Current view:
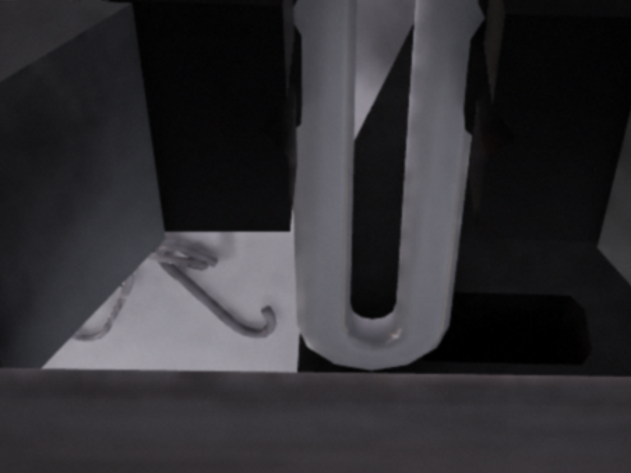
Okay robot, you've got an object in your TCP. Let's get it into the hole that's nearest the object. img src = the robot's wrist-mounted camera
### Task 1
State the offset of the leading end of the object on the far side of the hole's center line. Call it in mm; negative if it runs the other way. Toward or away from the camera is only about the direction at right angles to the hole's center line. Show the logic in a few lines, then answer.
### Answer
Leading end at (371, 360), hole at (499, 327)
Gap along the axis ≈ 7.0 mm
Pushed straight in, it lands at (367, 400)
Its miss has a component of 95.4 px toward the camera
Scale that way ≈ 7.88 px/mm
Offset = 95.4 / 7.88 = 12.1 mm
So: -12.1
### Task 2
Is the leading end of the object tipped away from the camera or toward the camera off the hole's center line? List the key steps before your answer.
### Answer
Leading end at (371, 360)
30 mm back along its center line: (381, 124)
If it were straight, that would be at (392, 135)
The difference has a component of 10.1 px away from the camera
At about 8.7 px/mm, that's 10.1 / 8.7 = 1.2 mm
Its tail end leans asin(1.2 / 30) = 2° that way, so its leading end points toward the camera
So: Toward
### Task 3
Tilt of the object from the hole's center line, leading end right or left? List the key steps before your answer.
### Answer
Leading end at (371, 360)
30 mm back along its center line: (381, 124)
If it were straight, that would be at (392, 135)
The difference has a component of 13.0 px left
At about 12.74 px/mm, that's 13.0 / 12.74 = 1.0 mm
Its tail end leans asin(1.0 / 30) = 2° that way, so its leading end points right
So: Right
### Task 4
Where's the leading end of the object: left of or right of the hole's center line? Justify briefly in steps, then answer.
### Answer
Leading end at (371, 360), hole at (499, 327)
Gap along the axis ≈ 7.0 mm
Pushed straight in, it lands at (367, 400)
Its miss has a component of 118.4 px left
Scale that way ≈ 9.48 px/mm
Offset = 118.4 / 9.48 = 12.5 mm
So: Left
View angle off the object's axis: 37°
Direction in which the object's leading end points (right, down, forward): [-0.05, 0.76, 0.65]
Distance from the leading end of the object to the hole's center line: 17.4 mm
